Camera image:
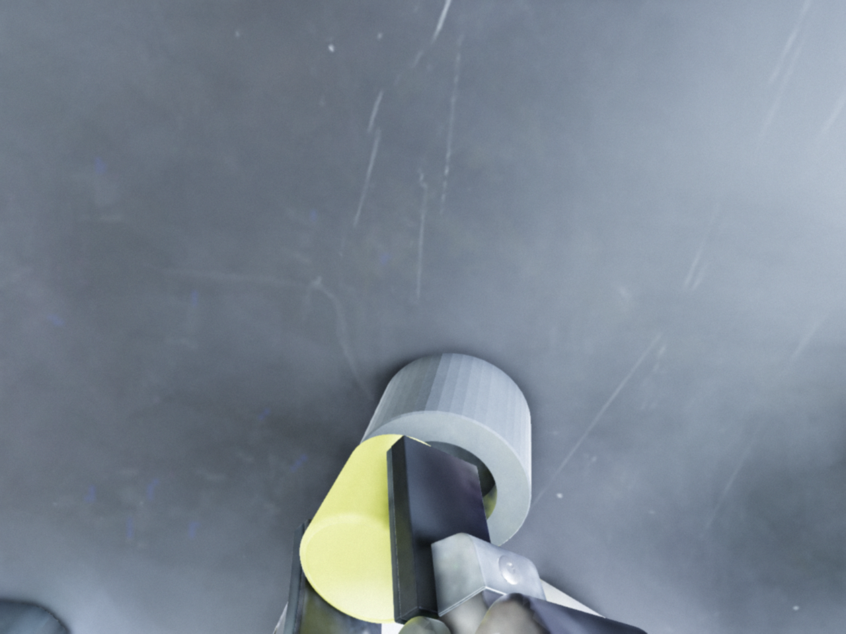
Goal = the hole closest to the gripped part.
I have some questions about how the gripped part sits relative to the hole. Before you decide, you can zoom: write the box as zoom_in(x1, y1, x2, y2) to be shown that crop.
zoom_in(240, 350, 520, 630)
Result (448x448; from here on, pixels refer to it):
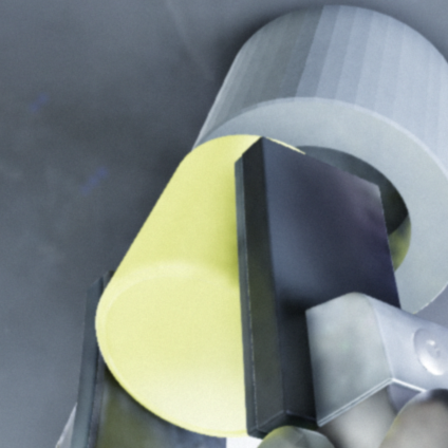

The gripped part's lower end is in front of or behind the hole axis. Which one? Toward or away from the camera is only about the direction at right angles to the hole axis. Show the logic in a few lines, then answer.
Leading end at (259, 214), hole at (317, 223)
Gap along the axis ≈ 7.5 mm
Pushed straight in, it lands at (269, 184)
Its miss has a component of 23.7 px toward the viewer
Scale that way ≈ 4.68 px/mm
Offset = 23.7 / 4.68 = 5.1 mm
=> in front

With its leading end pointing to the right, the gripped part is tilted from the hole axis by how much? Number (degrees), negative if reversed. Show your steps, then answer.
Leading end at (259, 214)
20 mm back along its center line: (219, 306)
If it were straight, that would be at (229, 308)
The difference has a component of 10.5 px to the left
At about 7.14 px/mm, that's 10.5 / 7.14 = 1.5 mm
Its tail end leans asin(1.5 / 20) = 4° that way, so its leading end points to the right
=> +4
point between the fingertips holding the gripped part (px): (224, 232)
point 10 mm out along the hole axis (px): (308, 265)
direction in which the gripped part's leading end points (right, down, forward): [0.25, -0.37, 0.89]
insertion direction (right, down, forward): [0.17, -0.38, 0.91]
